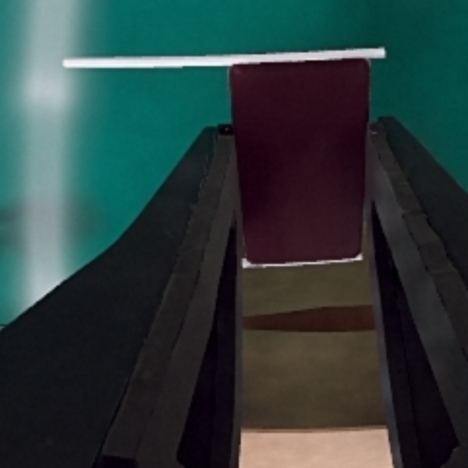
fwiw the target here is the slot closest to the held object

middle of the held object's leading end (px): (241, 265)
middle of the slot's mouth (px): (320, 319)
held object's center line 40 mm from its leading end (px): (224, 76)
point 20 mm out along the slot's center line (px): (325, 258)
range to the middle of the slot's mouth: 14.5 cm
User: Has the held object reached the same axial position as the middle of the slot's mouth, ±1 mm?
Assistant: no
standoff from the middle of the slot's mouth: 28 mm
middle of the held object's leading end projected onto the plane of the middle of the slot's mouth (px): (243, 352)
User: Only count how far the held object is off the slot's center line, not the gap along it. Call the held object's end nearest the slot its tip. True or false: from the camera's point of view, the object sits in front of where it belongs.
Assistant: True
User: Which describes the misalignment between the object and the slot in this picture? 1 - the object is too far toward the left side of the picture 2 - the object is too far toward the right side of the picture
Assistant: 1
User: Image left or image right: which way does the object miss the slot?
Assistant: Image left
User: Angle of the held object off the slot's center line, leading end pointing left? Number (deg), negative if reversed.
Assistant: -3.7
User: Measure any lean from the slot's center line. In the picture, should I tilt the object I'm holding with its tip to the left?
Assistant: Yes
